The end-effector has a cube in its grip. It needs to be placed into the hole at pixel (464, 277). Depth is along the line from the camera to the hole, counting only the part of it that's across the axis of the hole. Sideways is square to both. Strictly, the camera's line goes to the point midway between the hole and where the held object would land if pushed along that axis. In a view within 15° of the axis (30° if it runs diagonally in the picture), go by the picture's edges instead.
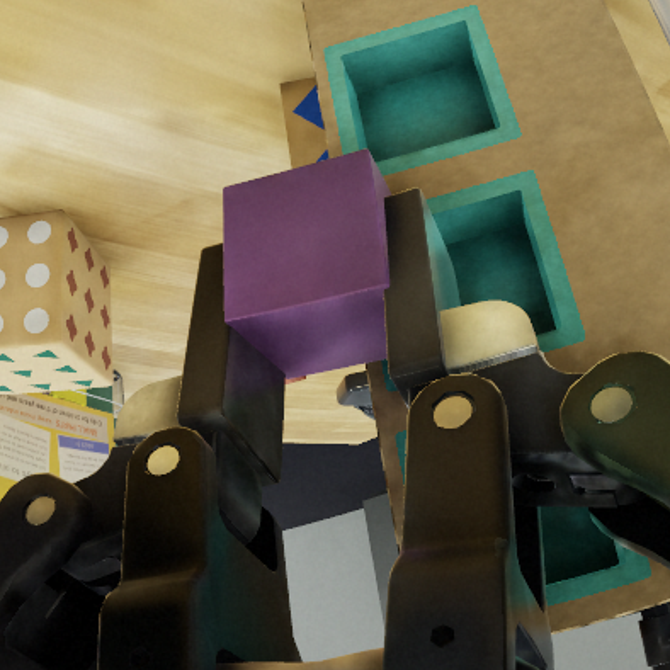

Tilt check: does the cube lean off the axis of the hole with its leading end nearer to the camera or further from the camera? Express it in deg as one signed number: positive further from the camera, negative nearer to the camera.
-7

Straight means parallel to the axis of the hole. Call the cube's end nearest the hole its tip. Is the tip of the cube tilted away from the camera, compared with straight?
No

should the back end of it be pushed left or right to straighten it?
right

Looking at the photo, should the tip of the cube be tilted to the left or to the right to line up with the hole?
To the left.

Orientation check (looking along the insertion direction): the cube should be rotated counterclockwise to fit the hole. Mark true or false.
True

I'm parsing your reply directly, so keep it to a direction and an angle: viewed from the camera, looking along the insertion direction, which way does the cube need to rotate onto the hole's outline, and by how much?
counterclockwise 2°

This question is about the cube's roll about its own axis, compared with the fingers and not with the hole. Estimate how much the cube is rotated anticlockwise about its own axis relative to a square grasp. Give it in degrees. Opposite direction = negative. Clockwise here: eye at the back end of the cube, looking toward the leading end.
-1

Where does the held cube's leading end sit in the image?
(349, 301)

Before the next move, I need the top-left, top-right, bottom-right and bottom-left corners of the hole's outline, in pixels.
(374, 229), (520, 189), (562, 327), (402, 370)

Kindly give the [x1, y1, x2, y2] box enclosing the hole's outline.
[374, 189, 562, 370]

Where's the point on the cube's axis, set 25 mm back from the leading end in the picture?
(299, 234)

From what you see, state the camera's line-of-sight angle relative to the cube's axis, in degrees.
31°

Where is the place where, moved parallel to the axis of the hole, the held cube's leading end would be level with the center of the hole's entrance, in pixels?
(353, 307)

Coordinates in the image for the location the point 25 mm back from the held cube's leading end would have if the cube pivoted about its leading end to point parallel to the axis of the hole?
(310, 248)
